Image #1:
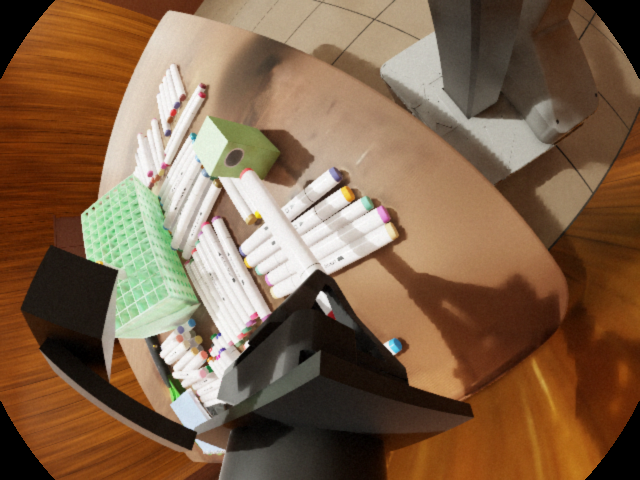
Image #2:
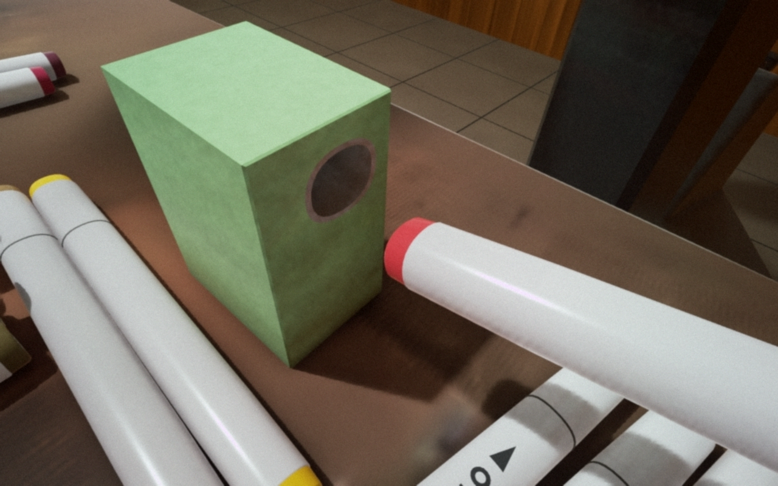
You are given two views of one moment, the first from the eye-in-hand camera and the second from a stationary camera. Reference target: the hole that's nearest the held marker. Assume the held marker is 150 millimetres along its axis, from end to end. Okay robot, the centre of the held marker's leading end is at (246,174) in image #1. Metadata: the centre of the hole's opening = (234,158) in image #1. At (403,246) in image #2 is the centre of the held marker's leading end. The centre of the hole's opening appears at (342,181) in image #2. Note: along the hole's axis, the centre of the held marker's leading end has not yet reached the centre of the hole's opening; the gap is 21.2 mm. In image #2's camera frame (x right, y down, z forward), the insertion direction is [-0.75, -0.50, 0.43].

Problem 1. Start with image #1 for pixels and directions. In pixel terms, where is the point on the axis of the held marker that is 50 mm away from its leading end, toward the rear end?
(268,208)

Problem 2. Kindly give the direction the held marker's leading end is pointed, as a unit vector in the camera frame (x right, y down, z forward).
[-0.54, -0.71, 0.45]

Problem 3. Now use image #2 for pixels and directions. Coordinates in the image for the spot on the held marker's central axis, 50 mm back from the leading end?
(661,357)

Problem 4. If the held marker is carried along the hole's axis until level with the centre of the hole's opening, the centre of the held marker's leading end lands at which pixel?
(334,200)

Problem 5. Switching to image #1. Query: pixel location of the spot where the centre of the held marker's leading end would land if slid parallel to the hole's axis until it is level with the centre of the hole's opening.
(236,160)

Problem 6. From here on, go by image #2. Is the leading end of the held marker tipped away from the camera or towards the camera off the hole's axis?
Away

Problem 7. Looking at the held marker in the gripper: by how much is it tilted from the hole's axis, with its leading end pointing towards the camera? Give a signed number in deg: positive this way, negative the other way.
-7

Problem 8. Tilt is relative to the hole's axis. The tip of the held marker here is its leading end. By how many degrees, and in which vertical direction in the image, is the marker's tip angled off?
9° down

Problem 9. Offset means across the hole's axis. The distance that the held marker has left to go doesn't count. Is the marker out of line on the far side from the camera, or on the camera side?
On the far side from the camera, 1.3 mm.

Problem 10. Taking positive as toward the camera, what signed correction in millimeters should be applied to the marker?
+1.3 mm

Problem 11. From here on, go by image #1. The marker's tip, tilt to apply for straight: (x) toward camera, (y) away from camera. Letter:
x

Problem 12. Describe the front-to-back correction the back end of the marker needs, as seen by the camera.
Leaning away from the camera
